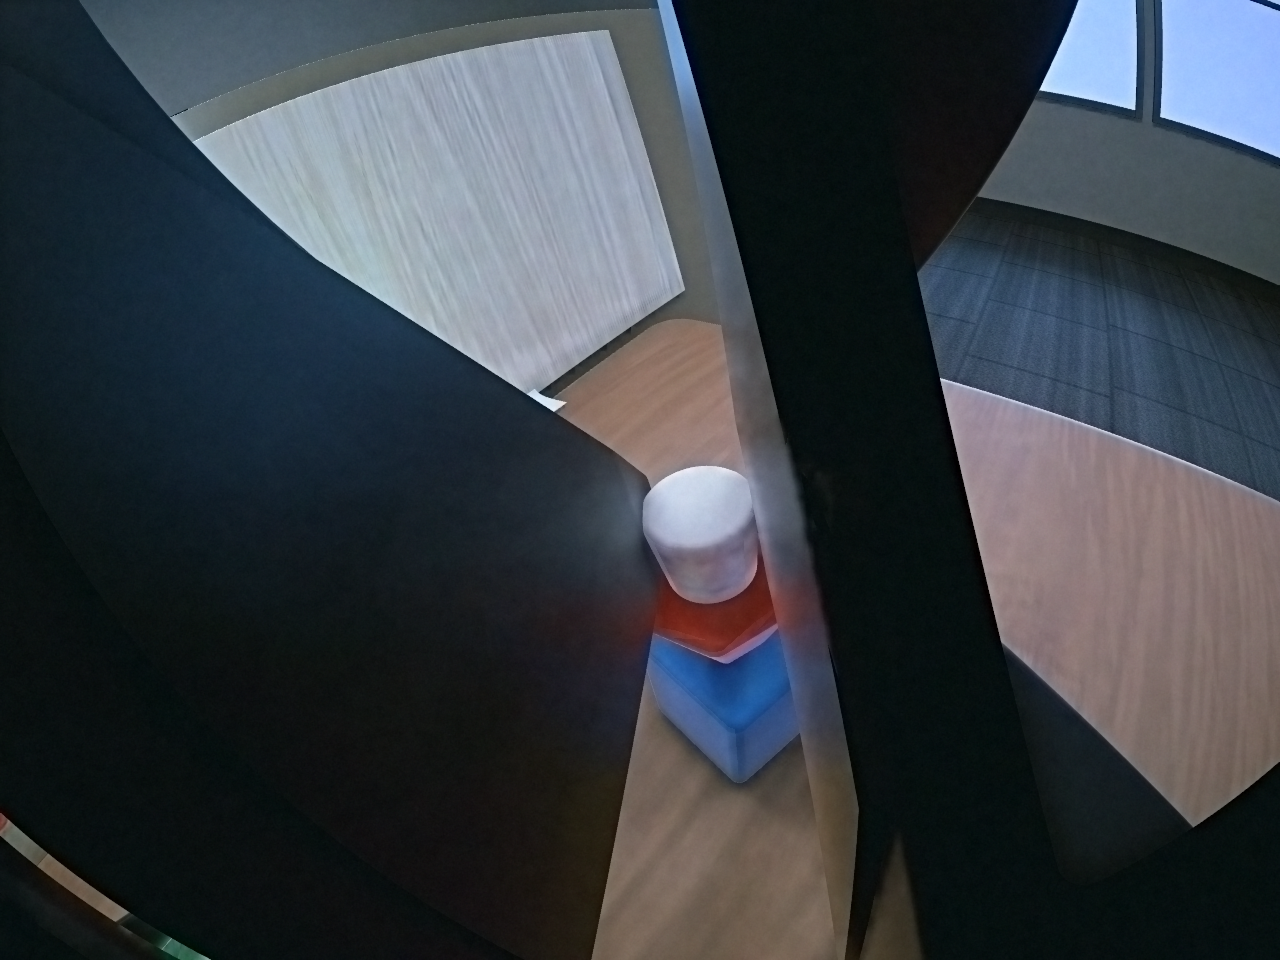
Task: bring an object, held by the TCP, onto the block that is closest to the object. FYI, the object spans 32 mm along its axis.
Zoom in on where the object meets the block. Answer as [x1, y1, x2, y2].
[510, 530, 890, 910]
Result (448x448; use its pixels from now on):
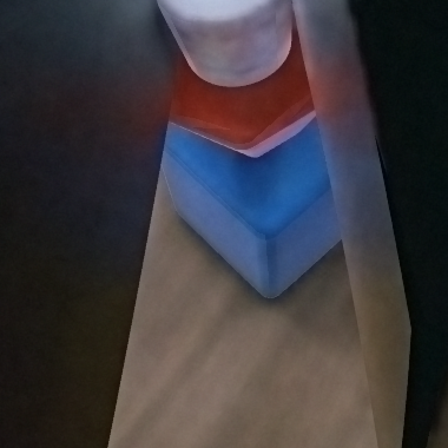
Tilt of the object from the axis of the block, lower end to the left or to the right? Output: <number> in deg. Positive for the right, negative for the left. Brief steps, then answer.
Lower end at [255, 115]
20 mm back along its center line: [235, 32]
If it were straight, that would be at [246, 30]
The difference has a component of 11.2 px to the left
At about 7.57 px/mm, that's 11.2 / 7.57 = 1.5 mm
Its upper end leans asin(1.5 / 20) = 4° that way, so its lower end points to the right
=> 4
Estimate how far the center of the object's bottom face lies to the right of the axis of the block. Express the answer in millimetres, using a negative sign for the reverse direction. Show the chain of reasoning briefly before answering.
Lower end at [255, 115], block at [273, 121]
Gap along the axis ≈ 4.2 mm
Pushed straight on, it lands at [256, 130]
Its miss has a component of 18.1 px to the left
Scale that way ≈ 6.27 px/mm
Offset = 18.1 / 6.27 = 2.9 mm
=> -2.9
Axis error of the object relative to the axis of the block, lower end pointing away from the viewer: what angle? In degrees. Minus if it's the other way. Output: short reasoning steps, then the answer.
If it were straight, the object would be seen about 34° from end-on
It's seen about 34° from end-on
Its upper end leans 34 - 34 = 0°
=> 0
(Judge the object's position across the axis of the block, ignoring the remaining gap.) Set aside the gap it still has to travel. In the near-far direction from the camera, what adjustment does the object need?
Move it farther from the camera.
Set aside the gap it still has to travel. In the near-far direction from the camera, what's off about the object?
It's too near the camera.
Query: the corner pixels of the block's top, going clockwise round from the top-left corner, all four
[145, 126], [278, 24], [402, 112], [266, 240]
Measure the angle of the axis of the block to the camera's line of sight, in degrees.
34 degrees
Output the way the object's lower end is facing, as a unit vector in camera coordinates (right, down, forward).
[0.24, 0.73, 0.63]
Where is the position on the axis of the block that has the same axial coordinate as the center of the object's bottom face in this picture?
[273, 106]
